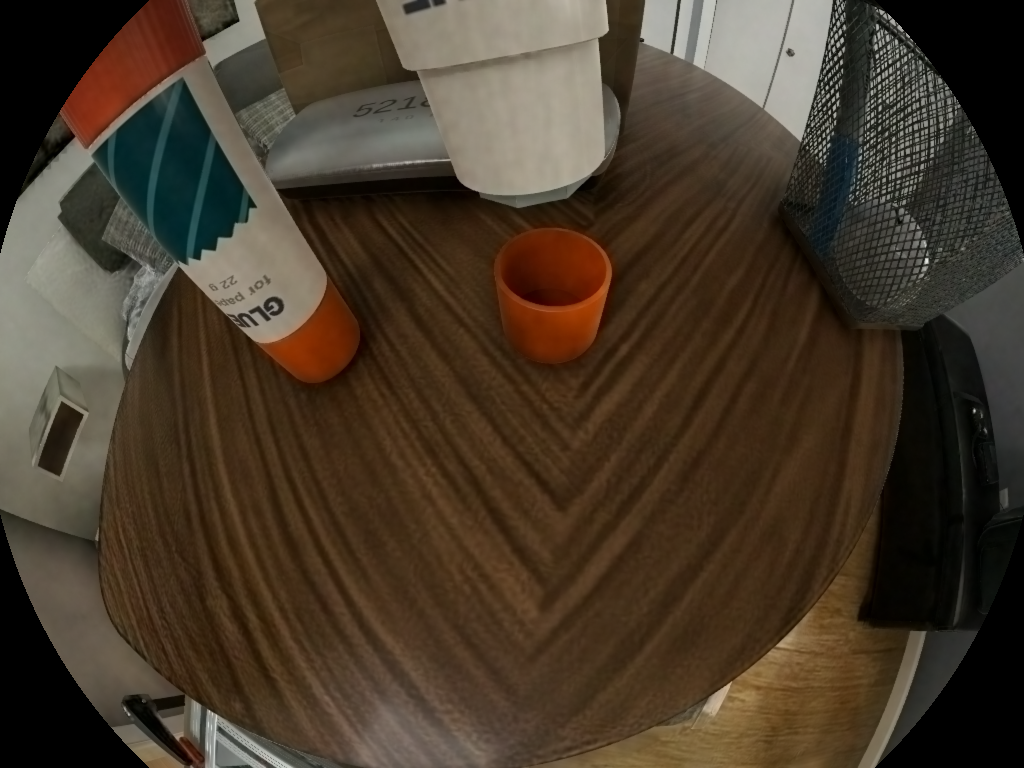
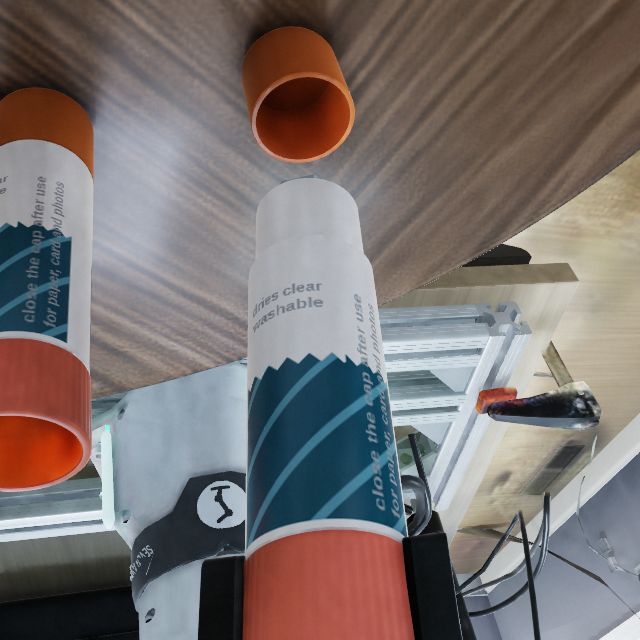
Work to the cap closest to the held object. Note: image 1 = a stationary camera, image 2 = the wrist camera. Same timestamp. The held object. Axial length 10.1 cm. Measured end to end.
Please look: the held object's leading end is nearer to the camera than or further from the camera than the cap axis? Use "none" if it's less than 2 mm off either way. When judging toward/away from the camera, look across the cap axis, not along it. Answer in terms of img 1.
nearer
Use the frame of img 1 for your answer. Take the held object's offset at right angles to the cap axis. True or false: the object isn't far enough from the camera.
True
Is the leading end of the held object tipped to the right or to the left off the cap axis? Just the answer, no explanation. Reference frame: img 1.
right
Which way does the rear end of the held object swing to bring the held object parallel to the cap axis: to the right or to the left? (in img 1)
right
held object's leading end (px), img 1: (532, 173)
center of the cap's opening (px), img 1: (553, 264)
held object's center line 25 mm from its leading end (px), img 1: (500, 25)
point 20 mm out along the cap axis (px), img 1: (556, 190)
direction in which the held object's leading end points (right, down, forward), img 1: [0.19, 0.42, 0.89]
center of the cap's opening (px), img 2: (303, 120)
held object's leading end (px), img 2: (306, 206)
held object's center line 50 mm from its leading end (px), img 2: (317, 384)
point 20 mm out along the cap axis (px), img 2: (317, 169)
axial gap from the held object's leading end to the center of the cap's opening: 26.7 mm
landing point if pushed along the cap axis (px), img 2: (288, 138)
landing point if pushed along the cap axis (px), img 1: (534, 280)
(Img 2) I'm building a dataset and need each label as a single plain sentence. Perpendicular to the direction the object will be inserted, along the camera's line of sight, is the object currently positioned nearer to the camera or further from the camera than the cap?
It is positioned further from the camera.
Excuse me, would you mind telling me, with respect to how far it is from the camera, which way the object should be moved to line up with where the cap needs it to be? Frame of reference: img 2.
Nearer the camera
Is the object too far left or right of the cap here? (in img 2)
left
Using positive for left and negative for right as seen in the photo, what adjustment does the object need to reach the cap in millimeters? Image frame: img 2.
-4.8 mm
